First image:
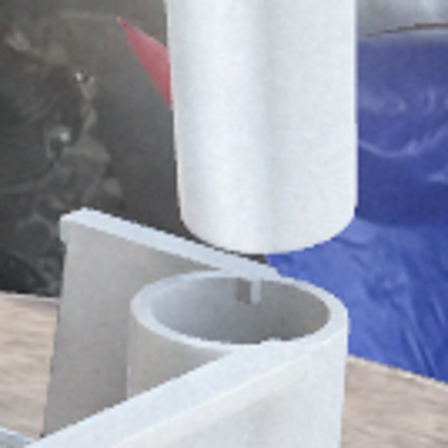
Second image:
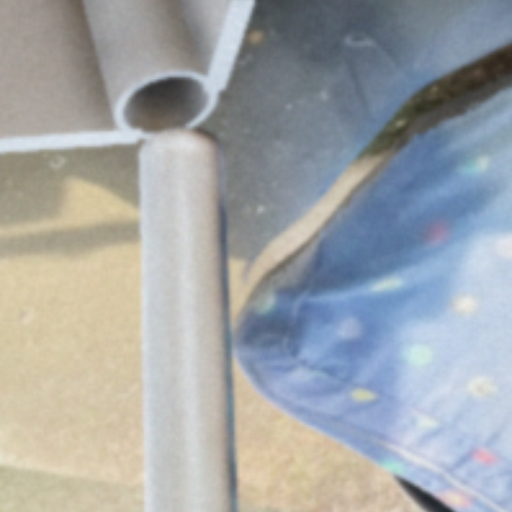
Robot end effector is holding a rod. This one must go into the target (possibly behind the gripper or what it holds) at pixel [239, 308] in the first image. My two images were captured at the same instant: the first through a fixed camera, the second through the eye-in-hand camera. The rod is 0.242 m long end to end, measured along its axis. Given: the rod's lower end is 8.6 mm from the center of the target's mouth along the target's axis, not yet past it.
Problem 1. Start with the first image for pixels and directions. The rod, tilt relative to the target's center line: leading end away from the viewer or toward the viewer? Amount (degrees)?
Away, 11°
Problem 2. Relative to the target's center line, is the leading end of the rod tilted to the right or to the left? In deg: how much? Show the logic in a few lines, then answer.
Leading end at (267, 209)
10 mm back along its center line: (263, 95)
If it were straight, that would be at (274, 86)
The difference has a component of 10.6 px to the left
At about 12.76 px/mm, that's 10.6 / 12.76 = 0.8 mm
Its rear end leans asin(0.8 / 10) = 5° that way, so its leading end points to the right
Answer: Right, 5°
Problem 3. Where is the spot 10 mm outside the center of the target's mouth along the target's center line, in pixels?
(245, 191)
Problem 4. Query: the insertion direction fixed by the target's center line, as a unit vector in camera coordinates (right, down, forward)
[-0.05, 0.85, 0.52]
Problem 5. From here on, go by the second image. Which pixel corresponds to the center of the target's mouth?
(166, 105)
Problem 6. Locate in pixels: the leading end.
(181, 151)
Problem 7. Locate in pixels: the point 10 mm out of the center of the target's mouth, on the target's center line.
(179, 152)
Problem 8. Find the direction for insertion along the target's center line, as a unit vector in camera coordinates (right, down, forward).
[-0.20, -0.88, 0.44]
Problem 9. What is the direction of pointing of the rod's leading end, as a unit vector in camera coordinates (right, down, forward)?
[0.00, -0.90, 0.43]
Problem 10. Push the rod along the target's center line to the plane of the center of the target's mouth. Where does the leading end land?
(170, 111)
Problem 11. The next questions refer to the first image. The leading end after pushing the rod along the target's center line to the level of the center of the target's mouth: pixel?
(262, 309)
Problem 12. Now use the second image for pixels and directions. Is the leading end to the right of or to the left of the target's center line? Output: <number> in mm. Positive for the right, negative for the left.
0.5
